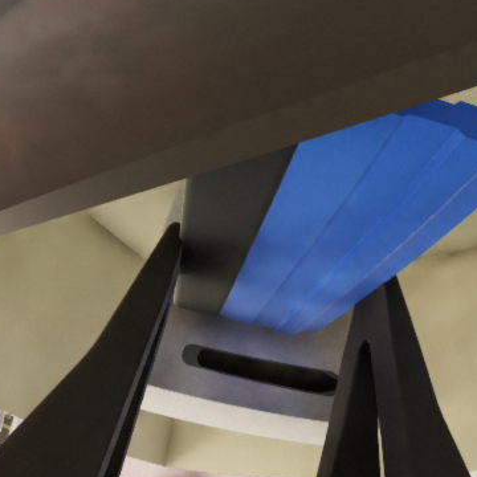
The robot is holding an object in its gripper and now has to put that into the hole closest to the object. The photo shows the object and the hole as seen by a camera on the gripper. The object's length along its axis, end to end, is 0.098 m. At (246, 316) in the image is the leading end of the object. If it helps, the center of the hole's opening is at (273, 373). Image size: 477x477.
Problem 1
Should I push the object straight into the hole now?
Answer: No. Tilt the object's rear end 5 degrees right and 7 degrees toward the top of the picture, pivoting on its leading end. Move the object 8.3 mm right and 16.3 mm toward the bottom of the picture. Then guide it straight in.
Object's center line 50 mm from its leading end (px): (288, 255)
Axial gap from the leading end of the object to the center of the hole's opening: 2.2 mm
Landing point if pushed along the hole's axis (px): (244, 318)
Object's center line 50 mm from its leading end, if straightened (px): (307, 228)
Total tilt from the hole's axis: 9 degrees
